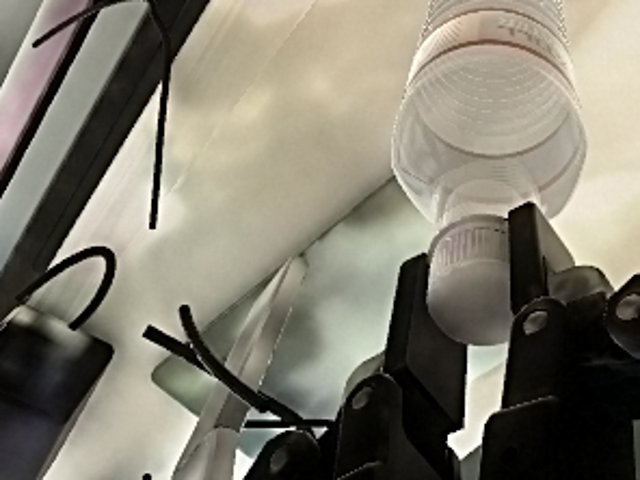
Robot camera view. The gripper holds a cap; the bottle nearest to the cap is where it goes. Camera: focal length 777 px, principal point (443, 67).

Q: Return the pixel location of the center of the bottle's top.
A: (483, 244)
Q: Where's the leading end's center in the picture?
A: (483, 258)
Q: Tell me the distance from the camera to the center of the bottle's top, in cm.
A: 20.5 cm
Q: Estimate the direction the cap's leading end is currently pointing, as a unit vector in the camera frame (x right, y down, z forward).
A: [0.05, -0.43, 0.90]
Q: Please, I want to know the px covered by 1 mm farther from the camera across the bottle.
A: 3.2
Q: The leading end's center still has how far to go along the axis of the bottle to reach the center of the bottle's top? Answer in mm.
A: 10.4 mm
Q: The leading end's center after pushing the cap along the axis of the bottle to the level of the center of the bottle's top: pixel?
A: (484, 232)
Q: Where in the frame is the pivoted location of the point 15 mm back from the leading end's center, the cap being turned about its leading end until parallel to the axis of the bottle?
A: (481, 301)
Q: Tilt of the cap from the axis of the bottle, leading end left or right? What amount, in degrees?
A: Left, 1°
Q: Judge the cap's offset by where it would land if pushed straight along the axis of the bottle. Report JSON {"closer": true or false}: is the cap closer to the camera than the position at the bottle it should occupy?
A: {"closer": true}
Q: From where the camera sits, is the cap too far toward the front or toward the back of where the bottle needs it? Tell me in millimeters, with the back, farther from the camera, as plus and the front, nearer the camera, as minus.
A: -3.7 mm
